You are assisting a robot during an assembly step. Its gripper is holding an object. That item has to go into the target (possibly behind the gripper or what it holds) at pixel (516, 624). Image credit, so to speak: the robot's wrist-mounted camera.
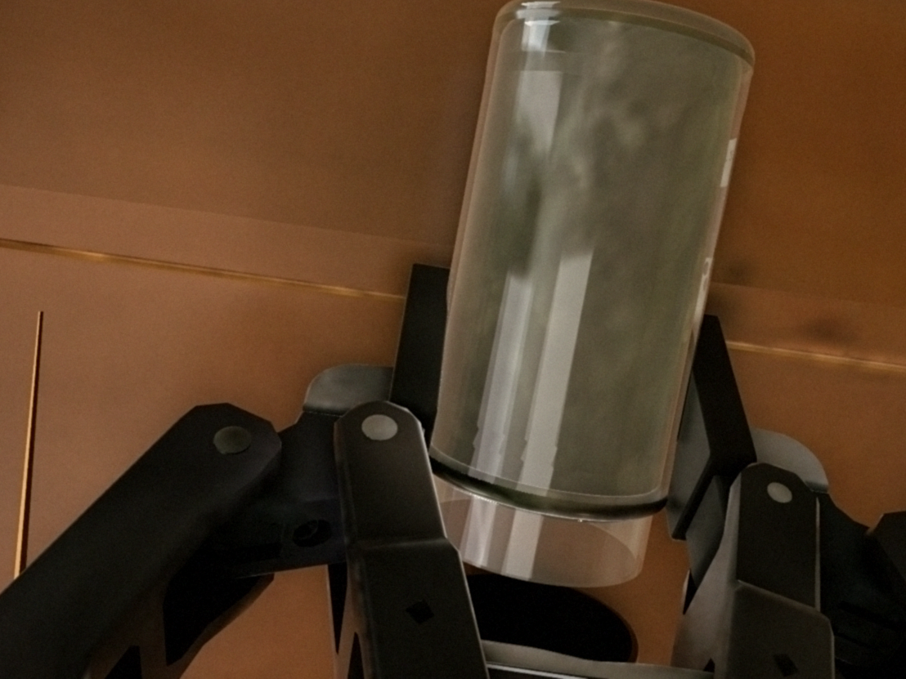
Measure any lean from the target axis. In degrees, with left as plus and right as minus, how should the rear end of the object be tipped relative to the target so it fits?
+4°
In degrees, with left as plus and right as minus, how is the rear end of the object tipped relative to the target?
-4°
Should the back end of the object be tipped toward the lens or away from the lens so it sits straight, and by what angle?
Toward the lens, 3°
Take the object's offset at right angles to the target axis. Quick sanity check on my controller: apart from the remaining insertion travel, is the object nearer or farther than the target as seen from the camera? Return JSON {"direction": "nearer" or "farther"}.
{"direction": "nearer"}
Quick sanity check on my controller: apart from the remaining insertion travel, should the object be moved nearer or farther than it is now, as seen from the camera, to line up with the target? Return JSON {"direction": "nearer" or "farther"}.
{"direction": "farther"}
